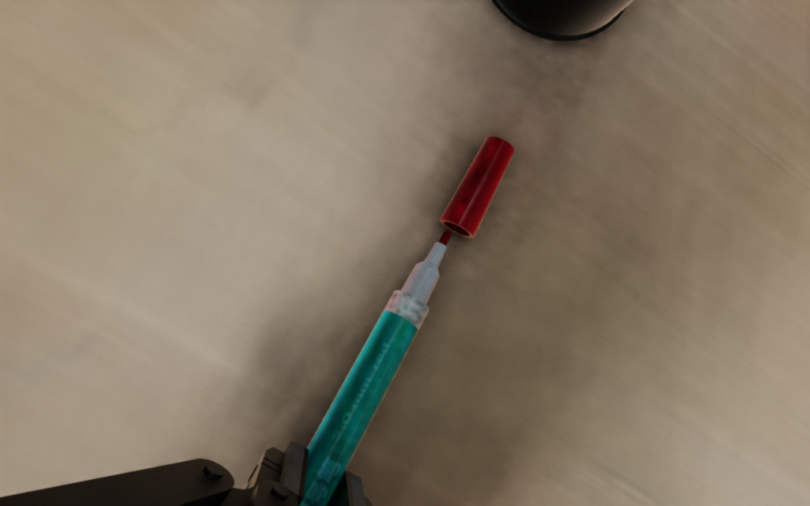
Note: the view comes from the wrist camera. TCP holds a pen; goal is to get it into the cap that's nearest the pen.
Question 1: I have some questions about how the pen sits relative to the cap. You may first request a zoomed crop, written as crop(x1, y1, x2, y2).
crop(390, 180, 500, 290)
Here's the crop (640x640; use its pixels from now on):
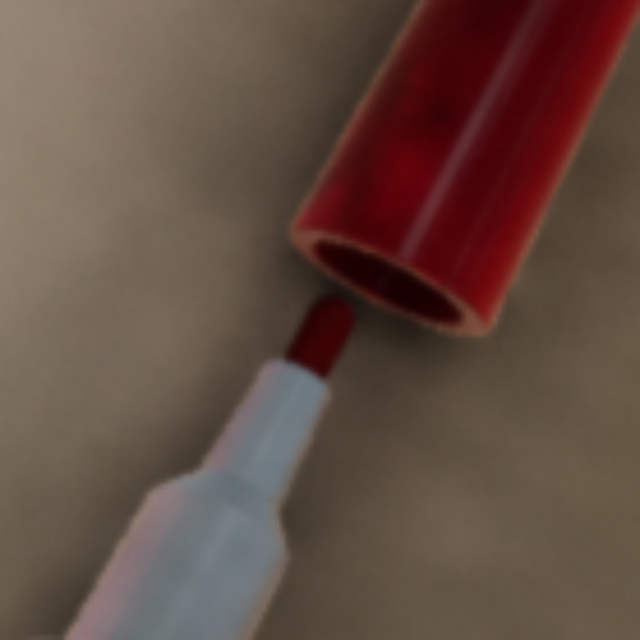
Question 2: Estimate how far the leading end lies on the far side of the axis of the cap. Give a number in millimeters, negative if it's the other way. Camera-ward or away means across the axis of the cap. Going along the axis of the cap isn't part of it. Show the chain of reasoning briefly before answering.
Leading end at x=340, y=301, cap at x=387, y=283
Gap along the axis ≈ 3.6 mm
Pushed straight in, it lands at x=363, y=258
Its miss has a component of 10.6 px nearer to the camera
Scale that way ≈ 2.98 px/mm
Offset = 10.6 / 2.98 = 3.6 mm
Answer: -3.6
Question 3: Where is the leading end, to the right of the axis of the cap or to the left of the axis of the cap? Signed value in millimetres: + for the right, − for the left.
-2.4
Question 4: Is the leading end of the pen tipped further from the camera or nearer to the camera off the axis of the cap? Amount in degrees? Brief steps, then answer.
If it were straight, the pen would be seen about 78° from end-on
It's seen about 66° from end-on
Its back end leans 78 - 66 = 12° nearer to the camera, so its leading end points further from the camera
Answer: further, 12 degrees
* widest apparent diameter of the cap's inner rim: 166 px
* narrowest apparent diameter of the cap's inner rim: 36 px
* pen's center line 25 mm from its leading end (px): x=186, y=587
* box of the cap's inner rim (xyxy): [313, 241, 461, 323]
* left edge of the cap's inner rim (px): x=313, y=244
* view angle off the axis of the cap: 77 degrees
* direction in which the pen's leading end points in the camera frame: [0.46, -0.82, 0.33]
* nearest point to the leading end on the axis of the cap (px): x=365, y=325
